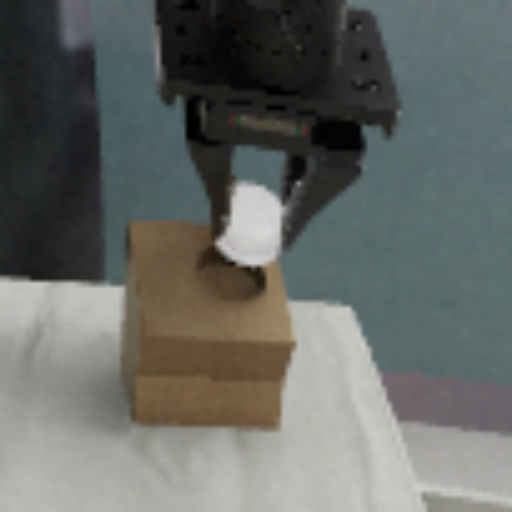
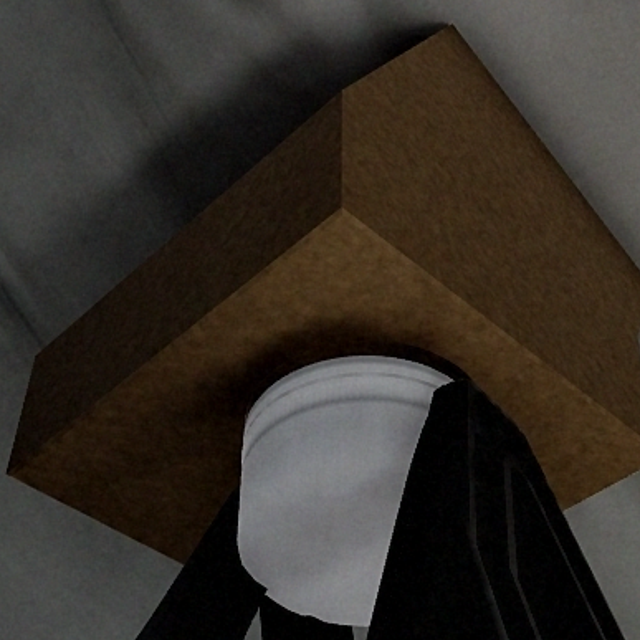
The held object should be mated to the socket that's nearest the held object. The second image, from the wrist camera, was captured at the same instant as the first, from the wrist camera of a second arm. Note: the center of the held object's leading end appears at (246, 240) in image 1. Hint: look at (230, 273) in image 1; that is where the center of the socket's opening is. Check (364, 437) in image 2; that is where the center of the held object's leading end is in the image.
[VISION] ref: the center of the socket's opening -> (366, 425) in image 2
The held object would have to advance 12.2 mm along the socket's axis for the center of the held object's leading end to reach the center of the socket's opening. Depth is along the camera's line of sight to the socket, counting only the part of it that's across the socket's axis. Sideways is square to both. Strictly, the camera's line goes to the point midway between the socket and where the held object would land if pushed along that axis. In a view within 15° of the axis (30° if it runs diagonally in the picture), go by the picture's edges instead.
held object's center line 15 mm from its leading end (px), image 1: (251, 215)
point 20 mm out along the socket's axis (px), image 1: (236, 240)
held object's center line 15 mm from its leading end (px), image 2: (366, 529)
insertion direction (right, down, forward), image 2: [0.00, -0.71, 0.70]
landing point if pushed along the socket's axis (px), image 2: (363, 371)
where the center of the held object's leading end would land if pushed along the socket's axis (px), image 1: (242, 259)

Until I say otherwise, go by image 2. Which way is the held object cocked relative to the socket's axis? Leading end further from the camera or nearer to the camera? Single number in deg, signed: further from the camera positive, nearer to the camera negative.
-0.1

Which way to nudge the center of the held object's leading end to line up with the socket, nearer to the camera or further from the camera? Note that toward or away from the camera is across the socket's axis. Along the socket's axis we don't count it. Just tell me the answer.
further

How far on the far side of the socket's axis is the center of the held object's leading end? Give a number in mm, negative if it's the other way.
-12
